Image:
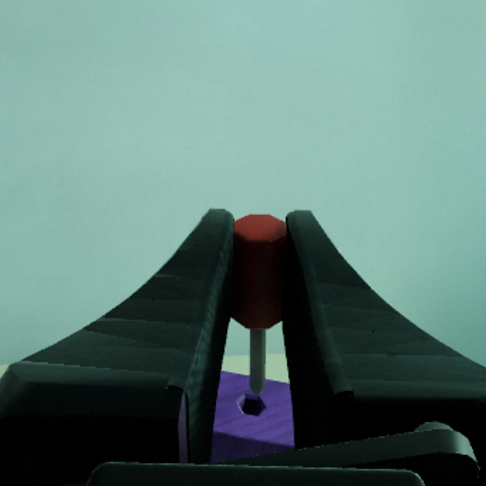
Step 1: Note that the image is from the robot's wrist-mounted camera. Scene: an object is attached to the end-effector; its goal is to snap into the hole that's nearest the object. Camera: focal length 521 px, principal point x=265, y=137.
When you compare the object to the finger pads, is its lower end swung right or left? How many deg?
right, 1°
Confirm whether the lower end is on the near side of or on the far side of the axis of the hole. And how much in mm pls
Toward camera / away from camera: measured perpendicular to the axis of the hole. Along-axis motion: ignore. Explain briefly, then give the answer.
Lower end at x=257, y=392, hole at x=251, y=404
Gap along the axis ≈ 6.1 mm
Pushed straight in, it lands at x=252, y=411
Its miss has a component of 6.8 px to the near side
Scale that way ≈ 2.84 px/mm
Offset = 6.8 / 2.84 = 2.4 mm
=> near side, 2.4 mm
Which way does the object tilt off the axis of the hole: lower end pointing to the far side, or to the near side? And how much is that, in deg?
far side, 6°
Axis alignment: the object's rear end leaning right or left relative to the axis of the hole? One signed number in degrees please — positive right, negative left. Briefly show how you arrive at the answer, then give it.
Lower end at x=257, y=392
30 mm back along its center line: x=258, y=292
If it were straight, that would be at x=281, y=290
The difference has a component of 21.9 px left
At about 4.18 px/mm, that's 21.9 / 4.18 = 5.2 mm
Its rear end leans asin(5.2 / 30) = 10° that way, so its lower end points right
=> -10
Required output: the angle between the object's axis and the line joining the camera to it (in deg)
45°
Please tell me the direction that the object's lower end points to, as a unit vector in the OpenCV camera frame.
[-0.02, 0.95, 0.32]
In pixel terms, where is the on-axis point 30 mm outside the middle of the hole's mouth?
x=274, y=305
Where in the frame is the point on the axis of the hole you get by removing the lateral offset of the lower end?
x=255, y=385
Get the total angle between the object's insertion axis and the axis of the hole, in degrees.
12°
